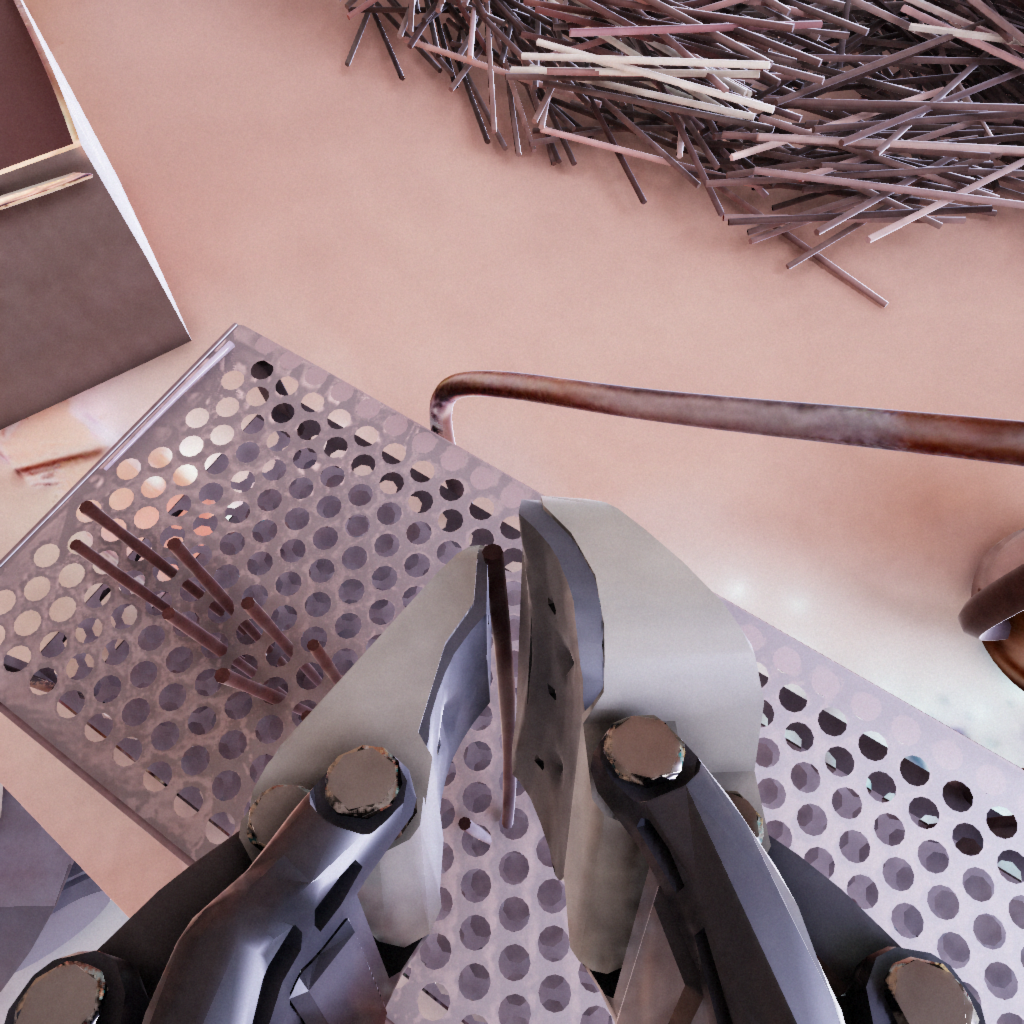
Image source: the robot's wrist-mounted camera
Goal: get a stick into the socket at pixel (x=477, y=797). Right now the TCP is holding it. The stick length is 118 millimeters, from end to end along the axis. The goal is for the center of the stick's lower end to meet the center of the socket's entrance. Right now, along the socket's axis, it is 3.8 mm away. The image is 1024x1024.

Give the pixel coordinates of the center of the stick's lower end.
(507, 823)
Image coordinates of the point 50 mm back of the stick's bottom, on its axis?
(503, 744)
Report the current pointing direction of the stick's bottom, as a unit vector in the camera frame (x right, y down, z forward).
[0.01, 0.65, 0.76]
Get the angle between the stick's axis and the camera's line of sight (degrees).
18°
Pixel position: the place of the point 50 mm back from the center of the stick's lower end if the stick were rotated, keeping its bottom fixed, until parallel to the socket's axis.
(501, 811)
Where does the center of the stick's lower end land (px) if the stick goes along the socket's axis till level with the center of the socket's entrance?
(508, 824)
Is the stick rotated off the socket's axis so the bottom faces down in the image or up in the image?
Down
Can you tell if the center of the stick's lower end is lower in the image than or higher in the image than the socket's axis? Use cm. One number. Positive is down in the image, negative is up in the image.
+0.68
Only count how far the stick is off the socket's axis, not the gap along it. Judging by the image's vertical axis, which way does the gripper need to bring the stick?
Up
